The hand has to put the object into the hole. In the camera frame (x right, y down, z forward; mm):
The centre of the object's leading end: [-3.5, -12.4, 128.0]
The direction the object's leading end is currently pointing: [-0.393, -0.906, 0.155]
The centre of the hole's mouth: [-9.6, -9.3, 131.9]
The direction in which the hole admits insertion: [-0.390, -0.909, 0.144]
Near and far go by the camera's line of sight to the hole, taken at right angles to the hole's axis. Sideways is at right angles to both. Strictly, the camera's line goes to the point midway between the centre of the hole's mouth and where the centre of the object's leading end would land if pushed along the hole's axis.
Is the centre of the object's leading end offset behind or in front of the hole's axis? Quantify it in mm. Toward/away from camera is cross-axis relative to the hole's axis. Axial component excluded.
in front, 4.0 mm

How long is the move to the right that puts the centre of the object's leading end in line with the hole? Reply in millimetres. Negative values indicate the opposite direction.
-6.8

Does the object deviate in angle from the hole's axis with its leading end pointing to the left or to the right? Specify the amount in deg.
0°

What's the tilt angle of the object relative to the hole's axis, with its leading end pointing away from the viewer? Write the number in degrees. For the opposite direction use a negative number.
1
